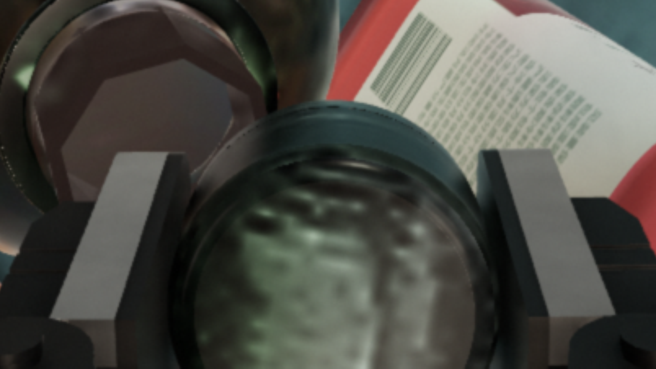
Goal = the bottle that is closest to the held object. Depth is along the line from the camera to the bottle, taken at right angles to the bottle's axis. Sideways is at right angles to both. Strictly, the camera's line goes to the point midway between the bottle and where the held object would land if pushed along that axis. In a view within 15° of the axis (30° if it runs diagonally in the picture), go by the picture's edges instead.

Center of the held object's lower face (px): (333, 245)
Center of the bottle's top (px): (165, 159)
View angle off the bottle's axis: 23 deg
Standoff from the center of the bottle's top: 11.2 mm
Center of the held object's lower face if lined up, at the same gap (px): (185, 200)
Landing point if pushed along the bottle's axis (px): (303, 202)
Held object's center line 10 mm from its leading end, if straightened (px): (362, 289)
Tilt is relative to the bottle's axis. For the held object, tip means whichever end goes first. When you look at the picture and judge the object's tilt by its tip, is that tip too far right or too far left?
The tip is too far right.
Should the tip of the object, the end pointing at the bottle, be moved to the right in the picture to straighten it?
No
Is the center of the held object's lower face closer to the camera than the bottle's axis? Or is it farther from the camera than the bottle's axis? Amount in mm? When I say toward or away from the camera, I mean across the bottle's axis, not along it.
12.2 mm farther
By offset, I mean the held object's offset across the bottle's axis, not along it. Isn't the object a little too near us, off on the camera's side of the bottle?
No
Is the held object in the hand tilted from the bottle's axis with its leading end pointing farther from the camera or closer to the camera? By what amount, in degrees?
12 deg farther
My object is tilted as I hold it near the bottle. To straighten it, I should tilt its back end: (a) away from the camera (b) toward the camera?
a
